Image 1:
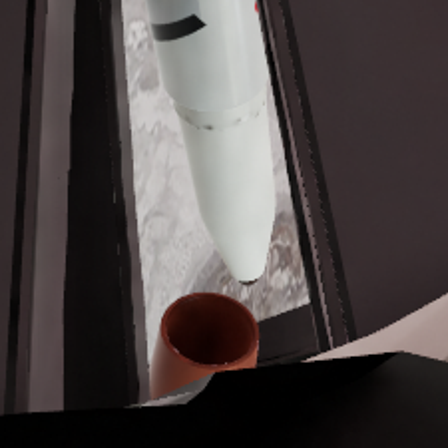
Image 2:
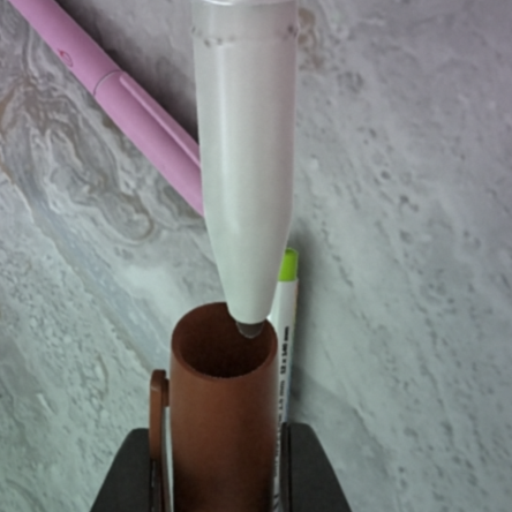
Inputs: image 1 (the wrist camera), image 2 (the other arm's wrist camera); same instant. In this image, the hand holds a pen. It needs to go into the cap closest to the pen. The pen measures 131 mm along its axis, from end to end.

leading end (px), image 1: (249, 282)
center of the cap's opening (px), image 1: (210, 329)
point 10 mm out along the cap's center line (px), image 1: (222, 268)
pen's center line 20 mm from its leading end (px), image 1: (229, 157)
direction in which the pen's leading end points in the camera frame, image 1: [0.09, 0.63, 0.77]
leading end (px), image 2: (250, 335)
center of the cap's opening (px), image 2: (224, 339)
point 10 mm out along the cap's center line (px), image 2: (224, 265)
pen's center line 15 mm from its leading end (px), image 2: (247, 186)
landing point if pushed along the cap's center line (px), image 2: (249, 371)
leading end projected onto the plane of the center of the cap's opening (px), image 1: (243, 311)
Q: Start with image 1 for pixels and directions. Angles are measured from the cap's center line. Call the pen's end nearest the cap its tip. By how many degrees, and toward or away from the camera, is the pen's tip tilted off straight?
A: 6 degrees, away from the camera.
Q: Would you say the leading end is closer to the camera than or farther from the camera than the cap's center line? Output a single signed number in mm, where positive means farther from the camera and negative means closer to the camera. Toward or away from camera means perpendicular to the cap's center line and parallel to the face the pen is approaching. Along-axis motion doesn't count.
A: 3
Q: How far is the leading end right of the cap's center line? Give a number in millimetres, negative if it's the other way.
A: 3
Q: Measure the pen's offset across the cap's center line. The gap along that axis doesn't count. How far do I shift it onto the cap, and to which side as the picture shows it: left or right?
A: 3 mm to the left
